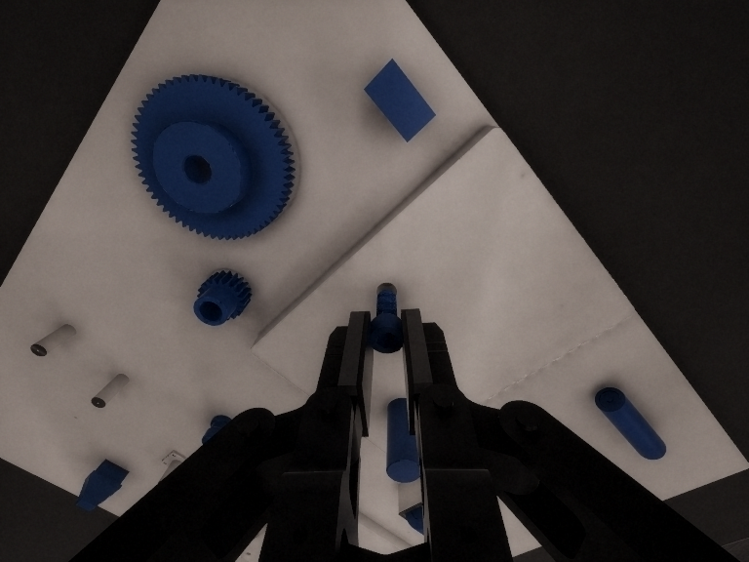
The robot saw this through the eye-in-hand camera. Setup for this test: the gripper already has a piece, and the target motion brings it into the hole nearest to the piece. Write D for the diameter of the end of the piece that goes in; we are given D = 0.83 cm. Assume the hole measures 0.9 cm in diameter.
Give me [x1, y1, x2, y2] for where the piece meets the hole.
[340, 250, 440, 350]
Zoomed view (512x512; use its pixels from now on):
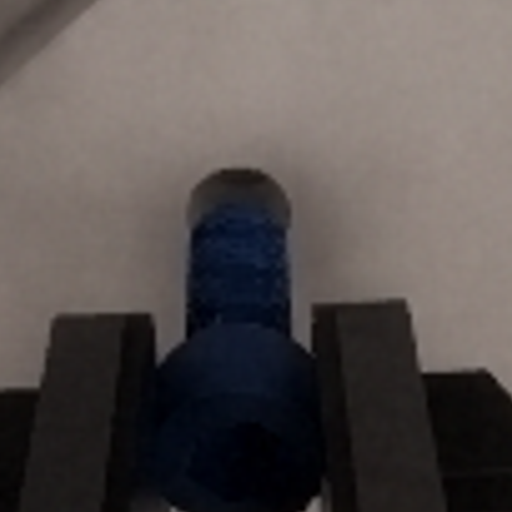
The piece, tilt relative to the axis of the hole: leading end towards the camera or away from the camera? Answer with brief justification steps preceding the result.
Leading end at [238, 241]
20 mm back along its center line: [236, 389]
If it were straight, that would be at [232, 373]
The difference has a component of 15.9 px away from the camera
At about 11.2 px/mm, that's 15.9 / 11.2 = 1.4 mm
Its back end leans asin(1.4 / 20) = 4° that way, so its leading end points towards the camera
=> Towards
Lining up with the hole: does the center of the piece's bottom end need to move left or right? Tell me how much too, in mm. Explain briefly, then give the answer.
Leading end at [238, 241], hole at [238, 214]
Gap along the axis ≈ 6.3 mm
Pushed straight in, it lands at [239, 206]
Its miss has a component of 0.9 px right
Scale that way ≈ 11.45 px/mm
Offset = 0.9 / 11.45 = 0.1 mm
=> Left, 0.1 mm
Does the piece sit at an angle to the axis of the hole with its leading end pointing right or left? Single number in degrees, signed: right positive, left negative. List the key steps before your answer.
Leading end at [238, 241]
20 mm back along its center line: [236, 389]
If it were straight, that would be at [232, 373]
The difference has a component of 3.7 px right
At about 13.54 px/mm, that's 3.7 / 13.54 = 0.3 mm
Its back end leans asin(0.3 / 20) = 1° that way, so its leading end points left
=> -1
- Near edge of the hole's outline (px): [240, 169]
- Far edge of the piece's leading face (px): [236, 282]
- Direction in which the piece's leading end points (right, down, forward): [0.04, -0.51, 0.86]
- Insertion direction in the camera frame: [0.05, -0.45, 0.89]
